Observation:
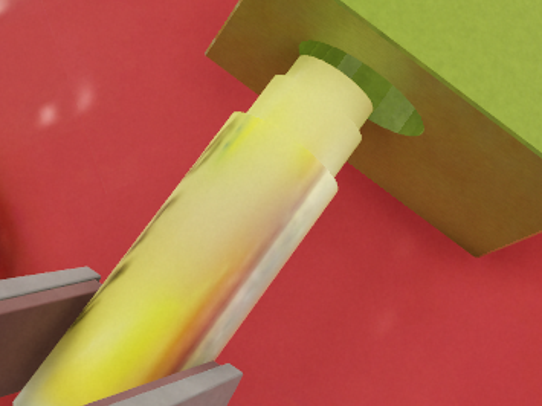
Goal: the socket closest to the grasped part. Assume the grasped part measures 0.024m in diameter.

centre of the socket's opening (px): x=360, y=89
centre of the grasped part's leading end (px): x=335, y=84
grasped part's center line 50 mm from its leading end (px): x=175, y=299
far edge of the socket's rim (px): x=347, y=106
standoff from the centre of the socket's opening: 0.4 mm
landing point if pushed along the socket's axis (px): x=336, y=82
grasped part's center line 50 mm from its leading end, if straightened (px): x=177, y=300

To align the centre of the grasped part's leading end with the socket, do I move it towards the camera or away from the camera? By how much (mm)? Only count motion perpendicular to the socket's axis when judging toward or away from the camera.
towards, 5.9 mm

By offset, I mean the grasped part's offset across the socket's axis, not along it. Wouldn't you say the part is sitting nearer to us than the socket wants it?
No

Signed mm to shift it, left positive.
-4.3 mm

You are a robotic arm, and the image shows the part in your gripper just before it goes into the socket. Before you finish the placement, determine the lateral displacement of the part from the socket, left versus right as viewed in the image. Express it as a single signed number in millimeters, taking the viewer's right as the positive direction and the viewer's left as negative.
-4.3 mm
